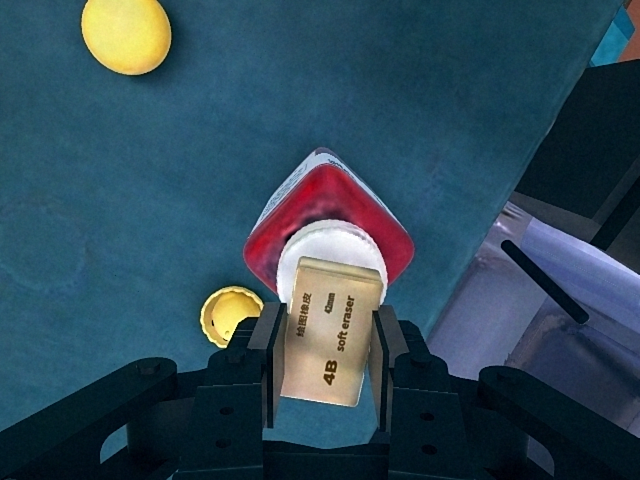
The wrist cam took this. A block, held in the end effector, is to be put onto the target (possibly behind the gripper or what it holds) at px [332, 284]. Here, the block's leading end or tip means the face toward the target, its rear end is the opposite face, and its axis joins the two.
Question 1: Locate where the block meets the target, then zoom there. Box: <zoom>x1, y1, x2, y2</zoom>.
<zoom>170, 160, 470, 460</zoom>
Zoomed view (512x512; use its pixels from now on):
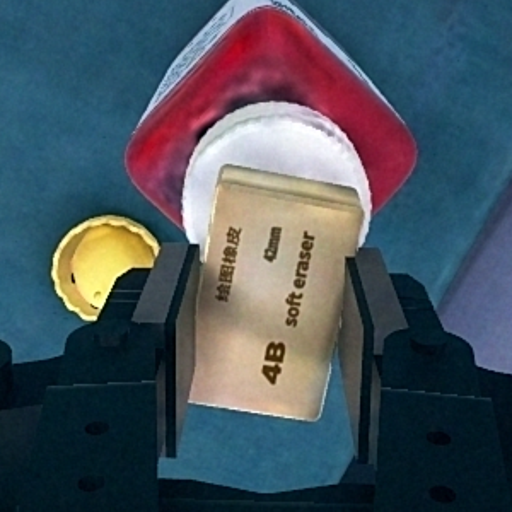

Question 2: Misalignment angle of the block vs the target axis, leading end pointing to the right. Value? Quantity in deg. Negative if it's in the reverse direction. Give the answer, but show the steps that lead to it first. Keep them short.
Leading end at (269, 280)
10 mm back along its center line: (269, 302)
If it were straight, that would be at (271, 302)
The difference has a component of 1.5 px to the left
At about 5.46 px/mm, that's 1.5 / 5.46 = 0.3 mm
Its rear end leans asin(0.3 / 10) = 2° that way, so its leading end points to the right
So: +2

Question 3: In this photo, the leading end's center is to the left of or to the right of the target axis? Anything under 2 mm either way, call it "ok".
left

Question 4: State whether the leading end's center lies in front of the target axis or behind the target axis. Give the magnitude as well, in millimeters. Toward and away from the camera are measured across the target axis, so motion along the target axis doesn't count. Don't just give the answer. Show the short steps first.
Leading end at (269, 280), target at (276, 212)
Gap along the axis ≈ 12.8 mm
Pushed straight on, it lands at (268, 255)
Its miss has a component of 42.9 px away from the viewer
Scale that way ≈ 4.54 px/mm
Offset = 42.9 / 4.54 = 9.4 mm
So: 9.4 mm behind

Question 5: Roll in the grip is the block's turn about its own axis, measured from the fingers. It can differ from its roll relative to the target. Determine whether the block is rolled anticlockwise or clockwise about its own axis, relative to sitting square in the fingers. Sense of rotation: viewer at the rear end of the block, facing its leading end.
clockwise

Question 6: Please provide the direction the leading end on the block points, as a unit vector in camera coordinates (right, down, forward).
[0.02, -0.24, 0.97]

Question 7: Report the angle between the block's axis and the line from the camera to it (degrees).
24

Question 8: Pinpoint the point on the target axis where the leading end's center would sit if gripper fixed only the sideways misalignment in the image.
(279, 233)

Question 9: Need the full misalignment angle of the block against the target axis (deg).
2
